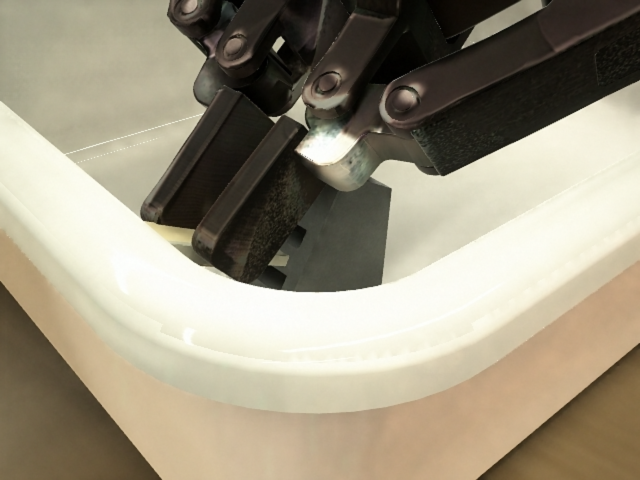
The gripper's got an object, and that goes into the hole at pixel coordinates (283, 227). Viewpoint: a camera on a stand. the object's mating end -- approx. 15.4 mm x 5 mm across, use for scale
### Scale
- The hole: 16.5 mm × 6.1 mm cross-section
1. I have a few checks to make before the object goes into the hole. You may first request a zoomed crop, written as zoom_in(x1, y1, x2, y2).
zoom_in(100, 120, 350, 370)
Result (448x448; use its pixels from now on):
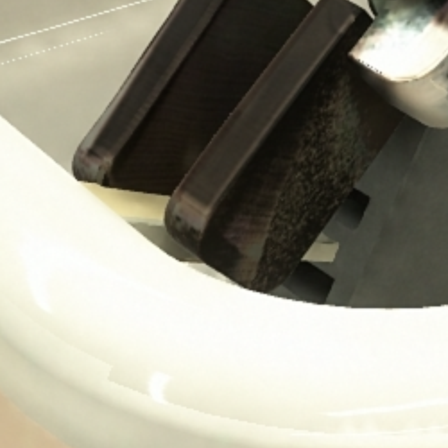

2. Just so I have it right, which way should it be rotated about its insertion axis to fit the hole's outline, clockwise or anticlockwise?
Clockwise

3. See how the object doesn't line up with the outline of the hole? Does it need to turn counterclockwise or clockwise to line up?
clockwise

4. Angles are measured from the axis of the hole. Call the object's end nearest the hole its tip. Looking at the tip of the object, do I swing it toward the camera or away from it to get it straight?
Toward

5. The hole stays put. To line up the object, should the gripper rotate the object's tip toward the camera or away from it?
Rotate the tip 8° toward the camera.

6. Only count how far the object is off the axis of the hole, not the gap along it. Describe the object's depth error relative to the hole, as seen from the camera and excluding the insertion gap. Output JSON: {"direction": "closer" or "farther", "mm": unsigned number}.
{"direction": "closer", "mm": 4.2}

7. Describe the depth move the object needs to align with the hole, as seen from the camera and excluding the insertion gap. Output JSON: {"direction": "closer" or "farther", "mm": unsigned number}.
{"direction": "farther", "mm": 4.2}

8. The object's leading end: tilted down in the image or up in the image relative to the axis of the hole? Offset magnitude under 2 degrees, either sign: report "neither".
neither

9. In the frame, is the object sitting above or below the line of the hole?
Below

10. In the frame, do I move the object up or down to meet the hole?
up

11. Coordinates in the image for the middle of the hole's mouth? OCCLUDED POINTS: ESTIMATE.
(329, 192)

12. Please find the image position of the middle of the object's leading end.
(307, 236)

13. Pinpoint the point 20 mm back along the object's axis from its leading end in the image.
(223, 229)

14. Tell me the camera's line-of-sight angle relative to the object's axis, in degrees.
35

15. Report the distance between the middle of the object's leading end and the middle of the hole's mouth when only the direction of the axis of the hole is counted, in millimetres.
7.8

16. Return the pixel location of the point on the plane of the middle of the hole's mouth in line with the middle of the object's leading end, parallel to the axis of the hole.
(341, 241)
